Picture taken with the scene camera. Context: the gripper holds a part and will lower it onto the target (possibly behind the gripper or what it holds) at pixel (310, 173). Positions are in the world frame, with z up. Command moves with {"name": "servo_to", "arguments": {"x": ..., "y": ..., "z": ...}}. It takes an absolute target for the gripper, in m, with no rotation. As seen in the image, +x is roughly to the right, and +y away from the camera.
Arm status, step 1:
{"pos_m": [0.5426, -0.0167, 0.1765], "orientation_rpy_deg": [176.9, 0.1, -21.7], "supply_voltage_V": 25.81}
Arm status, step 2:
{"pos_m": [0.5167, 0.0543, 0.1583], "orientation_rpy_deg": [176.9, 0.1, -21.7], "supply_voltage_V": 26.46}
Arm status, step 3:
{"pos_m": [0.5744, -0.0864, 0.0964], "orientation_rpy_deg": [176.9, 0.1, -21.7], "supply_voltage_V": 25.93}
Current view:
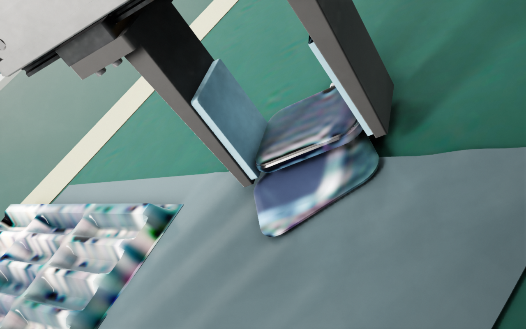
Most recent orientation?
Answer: [176.9, 0.1, -21.7]

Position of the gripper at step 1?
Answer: [0.5426, -0.0167, 0.1765]

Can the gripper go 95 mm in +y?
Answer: {"name": "servo_to", "arguments": {"x": 0.5744, "y": 0.0086, "z": 0.0964}}

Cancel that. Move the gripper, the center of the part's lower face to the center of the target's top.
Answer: {"name": "servo_to", "arguments": {"x": 0.5655, "y": -0.1068, "z": 0.0943}}
